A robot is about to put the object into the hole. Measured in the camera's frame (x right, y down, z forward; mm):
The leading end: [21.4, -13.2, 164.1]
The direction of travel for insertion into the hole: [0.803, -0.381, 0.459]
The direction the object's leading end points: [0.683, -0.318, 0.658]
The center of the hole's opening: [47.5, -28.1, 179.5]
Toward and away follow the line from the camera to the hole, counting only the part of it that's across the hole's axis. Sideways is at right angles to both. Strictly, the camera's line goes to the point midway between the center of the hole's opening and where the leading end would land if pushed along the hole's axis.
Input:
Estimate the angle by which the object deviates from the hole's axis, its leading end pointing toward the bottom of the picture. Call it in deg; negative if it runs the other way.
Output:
1
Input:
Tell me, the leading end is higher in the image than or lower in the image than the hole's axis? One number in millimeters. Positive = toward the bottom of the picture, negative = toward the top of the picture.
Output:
2.3
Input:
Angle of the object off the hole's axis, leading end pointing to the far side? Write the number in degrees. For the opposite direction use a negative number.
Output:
14
